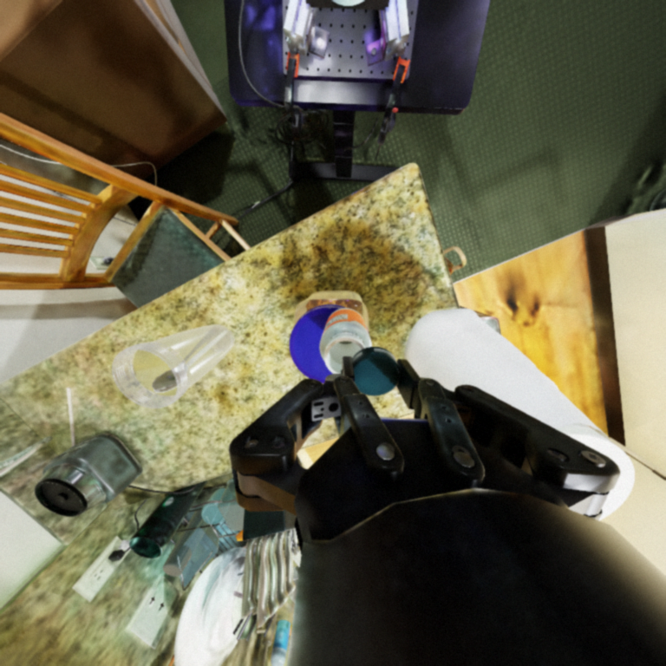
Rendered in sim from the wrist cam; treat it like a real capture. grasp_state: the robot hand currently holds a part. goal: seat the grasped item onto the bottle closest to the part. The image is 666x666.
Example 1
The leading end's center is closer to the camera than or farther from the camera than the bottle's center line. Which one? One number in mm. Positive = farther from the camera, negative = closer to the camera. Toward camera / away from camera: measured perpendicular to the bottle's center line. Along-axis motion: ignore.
8.6

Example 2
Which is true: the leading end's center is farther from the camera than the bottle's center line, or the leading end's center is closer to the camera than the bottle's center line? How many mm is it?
Farther, 8.6 mm

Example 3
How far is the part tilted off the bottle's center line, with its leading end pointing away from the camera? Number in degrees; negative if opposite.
-8

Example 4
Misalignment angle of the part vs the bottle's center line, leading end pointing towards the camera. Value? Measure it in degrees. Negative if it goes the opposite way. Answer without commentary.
8

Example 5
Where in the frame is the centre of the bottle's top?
(345, 358)

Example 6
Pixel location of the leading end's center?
(372, 367)

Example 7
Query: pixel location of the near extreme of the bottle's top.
(342, 338)

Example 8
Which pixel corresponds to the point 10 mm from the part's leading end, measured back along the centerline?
(374, 374)

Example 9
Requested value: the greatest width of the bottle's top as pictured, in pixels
43 px

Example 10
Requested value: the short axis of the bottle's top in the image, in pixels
39 px

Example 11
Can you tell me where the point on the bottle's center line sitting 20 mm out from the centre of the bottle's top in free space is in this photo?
(345, 369)

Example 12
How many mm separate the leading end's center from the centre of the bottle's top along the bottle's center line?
5.1 mm

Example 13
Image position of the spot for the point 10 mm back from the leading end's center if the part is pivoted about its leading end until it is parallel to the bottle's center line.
(374, 372)

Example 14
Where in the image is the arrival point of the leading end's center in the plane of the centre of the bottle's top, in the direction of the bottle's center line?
(372, 364)
